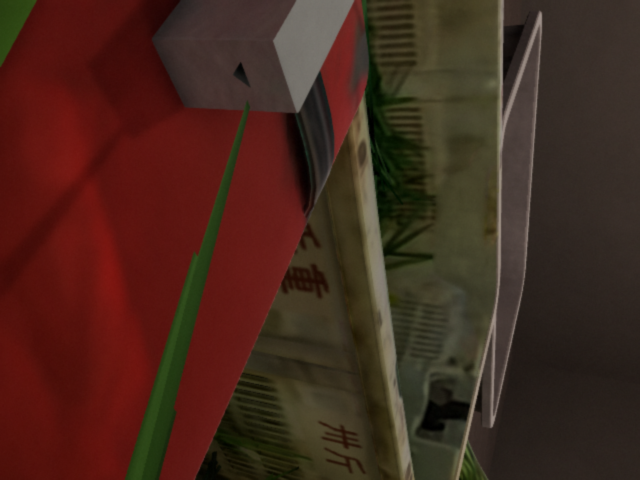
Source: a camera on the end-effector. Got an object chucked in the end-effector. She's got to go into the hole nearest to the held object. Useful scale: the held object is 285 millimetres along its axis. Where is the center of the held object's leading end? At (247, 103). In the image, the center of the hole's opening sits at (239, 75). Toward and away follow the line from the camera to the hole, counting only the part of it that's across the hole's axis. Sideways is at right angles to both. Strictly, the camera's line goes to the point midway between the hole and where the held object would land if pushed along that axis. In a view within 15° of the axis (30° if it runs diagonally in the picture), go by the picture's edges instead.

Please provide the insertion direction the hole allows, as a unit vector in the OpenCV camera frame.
[0.32, -0.78, 0.54]

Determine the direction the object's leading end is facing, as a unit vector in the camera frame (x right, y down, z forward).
[0.12, -0.78, 0.61]

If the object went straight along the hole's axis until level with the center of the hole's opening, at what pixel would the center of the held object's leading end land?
(254, 91)

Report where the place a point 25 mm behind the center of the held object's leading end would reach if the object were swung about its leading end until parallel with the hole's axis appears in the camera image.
(195, 195)

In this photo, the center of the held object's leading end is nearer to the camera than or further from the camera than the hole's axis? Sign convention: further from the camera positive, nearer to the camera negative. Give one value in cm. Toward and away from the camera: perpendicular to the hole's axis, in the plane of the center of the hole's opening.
0.2

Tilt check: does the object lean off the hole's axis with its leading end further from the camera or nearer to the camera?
Further

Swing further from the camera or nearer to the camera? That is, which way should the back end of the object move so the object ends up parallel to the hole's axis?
Further

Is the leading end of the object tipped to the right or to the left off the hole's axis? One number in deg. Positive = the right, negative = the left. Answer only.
-9

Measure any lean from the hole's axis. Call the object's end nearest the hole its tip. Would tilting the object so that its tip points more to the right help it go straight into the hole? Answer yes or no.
yes
